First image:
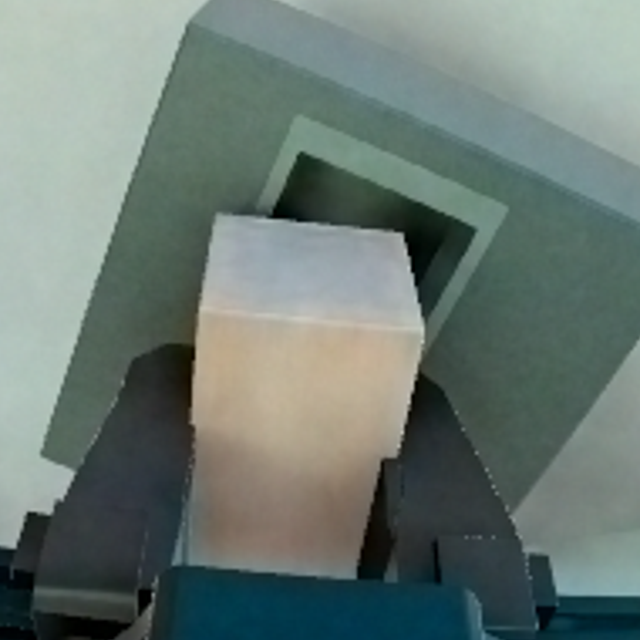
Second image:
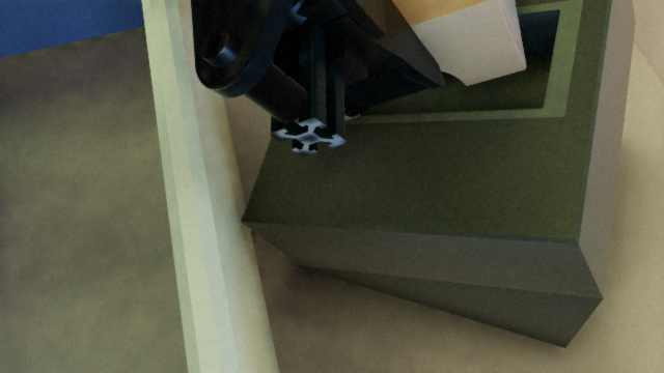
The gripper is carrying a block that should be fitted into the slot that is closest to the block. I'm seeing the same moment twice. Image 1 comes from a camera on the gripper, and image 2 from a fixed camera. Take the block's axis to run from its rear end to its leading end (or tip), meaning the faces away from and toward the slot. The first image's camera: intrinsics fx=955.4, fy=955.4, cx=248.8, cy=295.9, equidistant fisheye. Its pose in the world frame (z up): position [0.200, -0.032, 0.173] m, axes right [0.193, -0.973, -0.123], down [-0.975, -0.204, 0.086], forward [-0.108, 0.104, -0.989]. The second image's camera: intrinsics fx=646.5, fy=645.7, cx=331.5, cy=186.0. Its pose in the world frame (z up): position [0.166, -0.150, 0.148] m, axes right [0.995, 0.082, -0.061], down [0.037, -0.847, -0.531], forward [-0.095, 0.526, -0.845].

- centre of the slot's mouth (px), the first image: [313, 343]
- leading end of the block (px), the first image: [288, 383]
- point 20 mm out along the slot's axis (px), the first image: [299, 413]
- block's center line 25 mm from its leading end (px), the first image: [286, 479]
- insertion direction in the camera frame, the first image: [0.16, -0.49, 0.86]
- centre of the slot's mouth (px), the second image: [436, 66]
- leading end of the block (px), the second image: [408, 57]
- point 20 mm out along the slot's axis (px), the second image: [408, 17]
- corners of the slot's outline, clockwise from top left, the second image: [353, 34], [560, 9], [543, 108], [326, 117]
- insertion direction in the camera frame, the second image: [0.47, 0.47, 0.75]
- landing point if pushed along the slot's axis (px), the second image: [413, 65]
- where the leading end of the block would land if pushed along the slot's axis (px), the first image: [290, 372]
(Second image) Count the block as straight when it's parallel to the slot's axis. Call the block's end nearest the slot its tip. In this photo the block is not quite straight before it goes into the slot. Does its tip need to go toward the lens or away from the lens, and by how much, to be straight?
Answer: Toward the lens, 7°
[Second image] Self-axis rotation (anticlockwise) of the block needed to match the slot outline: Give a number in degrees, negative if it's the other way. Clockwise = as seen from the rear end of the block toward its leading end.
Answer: -16
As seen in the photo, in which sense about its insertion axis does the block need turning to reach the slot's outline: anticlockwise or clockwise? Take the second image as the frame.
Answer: clockwise
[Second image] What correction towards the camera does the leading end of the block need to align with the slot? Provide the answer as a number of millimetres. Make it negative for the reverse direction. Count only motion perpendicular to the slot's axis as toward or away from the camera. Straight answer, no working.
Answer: 5
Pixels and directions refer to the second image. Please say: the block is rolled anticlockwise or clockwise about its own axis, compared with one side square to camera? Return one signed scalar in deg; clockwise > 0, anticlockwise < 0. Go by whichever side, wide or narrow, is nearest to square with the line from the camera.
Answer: 23
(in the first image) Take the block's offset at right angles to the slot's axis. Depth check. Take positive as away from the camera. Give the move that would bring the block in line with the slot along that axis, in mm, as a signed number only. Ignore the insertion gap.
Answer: -7
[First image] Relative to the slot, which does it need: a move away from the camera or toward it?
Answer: toward
